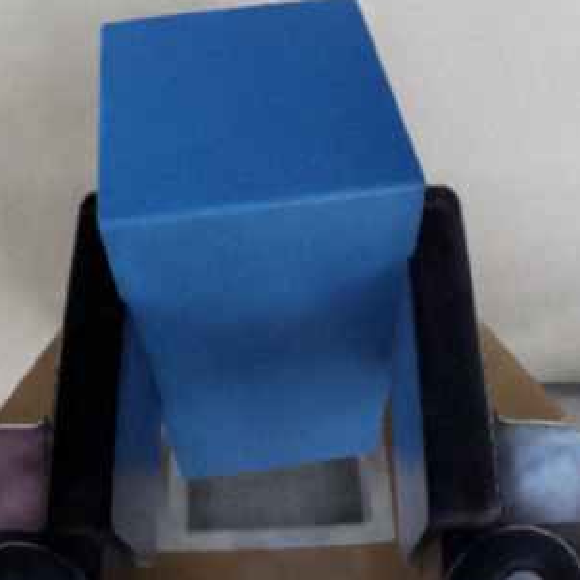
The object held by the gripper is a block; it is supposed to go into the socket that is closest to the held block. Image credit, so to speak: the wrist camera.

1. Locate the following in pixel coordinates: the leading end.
(265, 382)

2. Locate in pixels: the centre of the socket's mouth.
(266, 435)

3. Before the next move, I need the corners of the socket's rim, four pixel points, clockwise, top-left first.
(173, 355), (355, 346), (372, 522), (168, 531)

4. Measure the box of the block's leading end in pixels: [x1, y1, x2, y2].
[165, 292, 377, 482]

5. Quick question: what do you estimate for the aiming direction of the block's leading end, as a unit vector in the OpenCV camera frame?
[0.00, 0.66, 0.75]

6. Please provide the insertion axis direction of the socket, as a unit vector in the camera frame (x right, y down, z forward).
[0.02, 0.65, 0.76]

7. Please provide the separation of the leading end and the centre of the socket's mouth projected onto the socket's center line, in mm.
7 mm

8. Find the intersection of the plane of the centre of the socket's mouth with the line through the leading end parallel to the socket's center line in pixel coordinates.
(267, 400)

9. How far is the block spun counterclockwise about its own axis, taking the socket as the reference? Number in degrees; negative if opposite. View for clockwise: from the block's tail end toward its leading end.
7

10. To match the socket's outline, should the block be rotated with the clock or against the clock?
with

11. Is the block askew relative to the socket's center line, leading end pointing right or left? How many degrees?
left, 1°

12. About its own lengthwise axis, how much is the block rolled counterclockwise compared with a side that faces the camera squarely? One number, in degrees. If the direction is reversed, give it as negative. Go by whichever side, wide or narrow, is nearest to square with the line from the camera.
4

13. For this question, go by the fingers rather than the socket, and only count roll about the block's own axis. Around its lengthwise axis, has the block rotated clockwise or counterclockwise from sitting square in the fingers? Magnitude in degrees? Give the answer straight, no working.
counterclockwise, 9°

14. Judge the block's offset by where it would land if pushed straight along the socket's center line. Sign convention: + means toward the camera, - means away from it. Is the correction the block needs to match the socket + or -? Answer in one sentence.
The correction is +.

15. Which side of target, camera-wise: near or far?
Far.

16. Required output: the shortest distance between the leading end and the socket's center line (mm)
6 mm
